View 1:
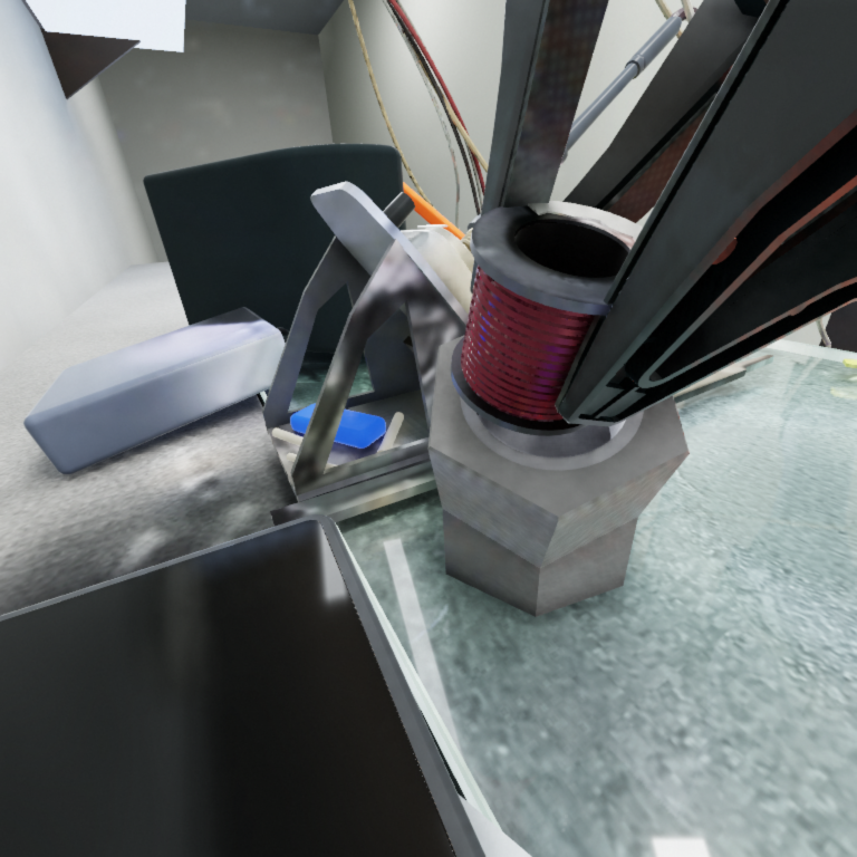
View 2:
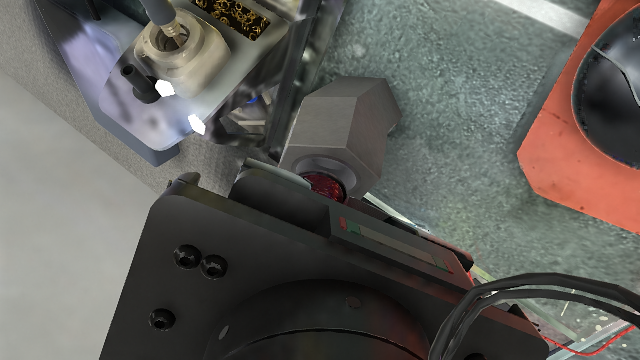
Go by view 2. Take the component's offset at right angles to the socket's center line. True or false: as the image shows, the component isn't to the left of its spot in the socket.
False
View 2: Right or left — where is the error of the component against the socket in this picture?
Left
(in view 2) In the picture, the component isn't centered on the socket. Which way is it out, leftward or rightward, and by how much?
Leftward, 2.0 mm
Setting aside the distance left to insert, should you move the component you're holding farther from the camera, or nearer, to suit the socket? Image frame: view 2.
Nearer
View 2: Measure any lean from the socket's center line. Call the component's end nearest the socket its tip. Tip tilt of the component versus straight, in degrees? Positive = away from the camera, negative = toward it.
+13°
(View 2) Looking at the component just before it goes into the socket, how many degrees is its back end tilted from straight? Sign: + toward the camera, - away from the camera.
+13°
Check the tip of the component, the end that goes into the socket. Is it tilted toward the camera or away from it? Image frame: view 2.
Away from it
